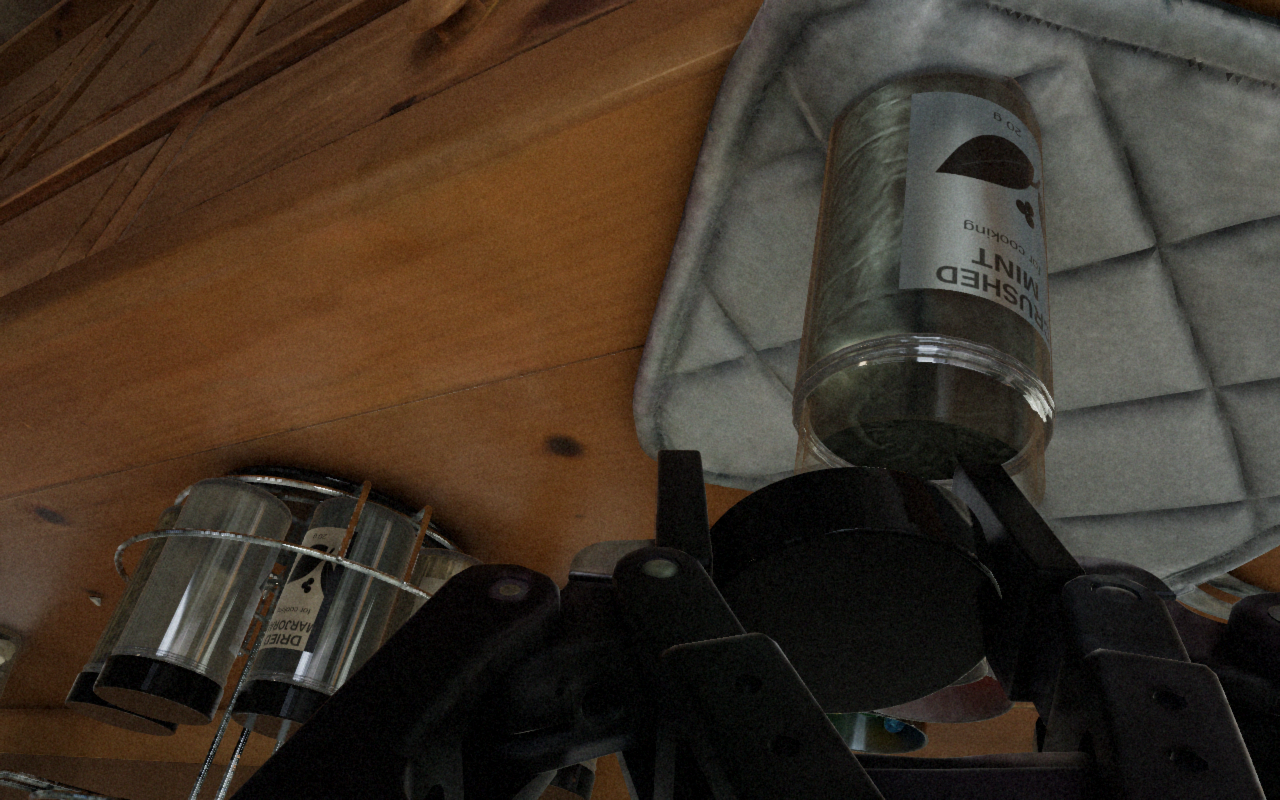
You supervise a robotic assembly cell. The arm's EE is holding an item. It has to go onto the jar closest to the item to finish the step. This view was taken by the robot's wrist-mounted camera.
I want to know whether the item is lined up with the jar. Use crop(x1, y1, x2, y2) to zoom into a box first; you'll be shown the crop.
crop(560, 110, 1250, 800)
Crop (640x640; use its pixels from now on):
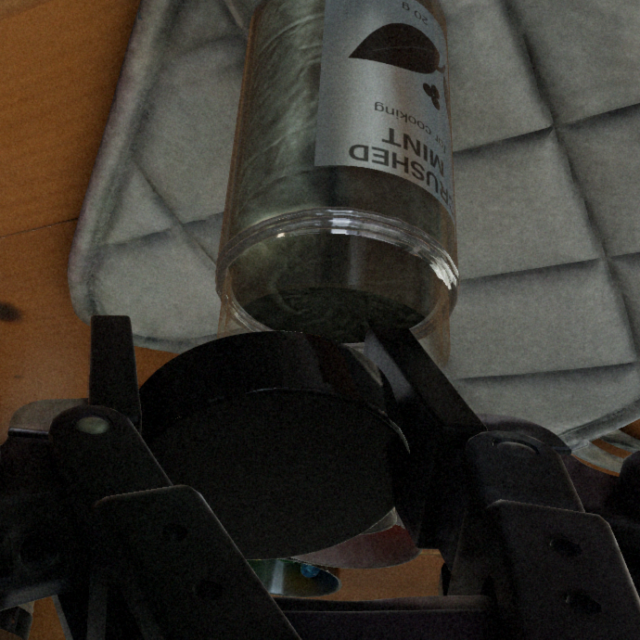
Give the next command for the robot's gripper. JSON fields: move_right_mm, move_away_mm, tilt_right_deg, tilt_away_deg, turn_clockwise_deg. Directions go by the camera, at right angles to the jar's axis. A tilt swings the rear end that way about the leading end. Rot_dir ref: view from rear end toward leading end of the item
{"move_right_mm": 11.1, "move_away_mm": 2.1, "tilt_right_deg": -12, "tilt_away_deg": 13, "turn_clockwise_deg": 0}
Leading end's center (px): [258, 424]
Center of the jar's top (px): [329, 348]
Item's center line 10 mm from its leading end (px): [267, 472]
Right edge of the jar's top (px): [450, 358]
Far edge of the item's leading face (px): [262, 502]
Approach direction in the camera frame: [0.20, -0.81, 0.56]
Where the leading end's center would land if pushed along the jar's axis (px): [266, 336]
